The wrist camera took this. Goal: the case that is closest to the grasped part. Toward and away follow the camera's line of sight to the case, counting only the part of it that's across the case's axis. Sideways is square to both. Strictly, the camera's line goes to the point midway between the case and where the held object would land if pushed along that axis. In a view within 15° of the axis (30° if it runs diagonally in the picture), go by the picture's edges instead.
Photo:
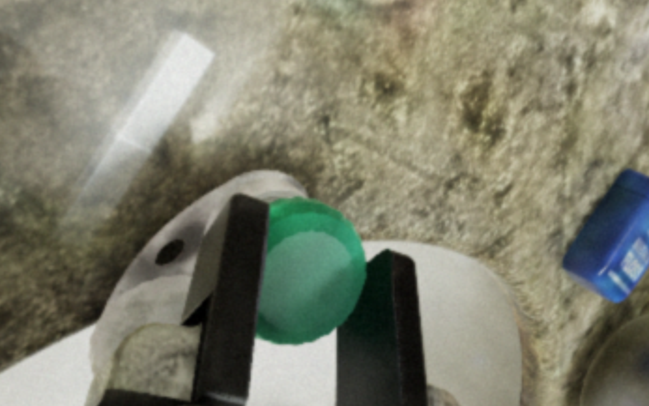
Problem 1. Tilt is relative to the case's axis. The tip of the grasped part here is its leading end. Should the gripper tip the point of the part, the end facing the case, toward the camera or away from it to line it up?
Toward the camera
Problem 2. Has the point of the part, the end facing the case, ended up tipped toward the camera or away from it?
Away from it
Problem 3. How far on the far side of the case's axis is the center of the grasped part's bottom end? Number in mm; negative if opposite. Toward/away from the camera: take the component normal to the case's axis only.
3.0
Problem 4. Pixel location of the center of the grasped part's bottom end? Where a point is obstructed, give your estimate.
x=290, y=265
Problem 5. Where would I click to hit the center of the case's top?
x=271, y=243
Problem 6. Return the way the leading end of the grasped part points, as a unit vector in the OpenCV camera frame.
[-0.40, -0.16, 0.90]
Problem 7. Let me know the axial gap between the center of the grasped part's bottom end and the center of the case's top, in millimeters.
6.8 mm
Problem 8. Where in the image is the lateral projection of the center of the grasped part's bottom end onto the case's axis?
x=283, y=258
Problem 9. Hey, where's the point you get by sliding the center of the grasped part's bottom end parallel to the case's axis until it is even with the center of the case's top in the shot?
x=278, y=251
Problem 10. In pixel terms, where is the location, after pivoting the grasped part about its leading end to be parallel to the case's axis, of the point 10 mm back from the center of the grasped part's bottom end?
x=311, y=289
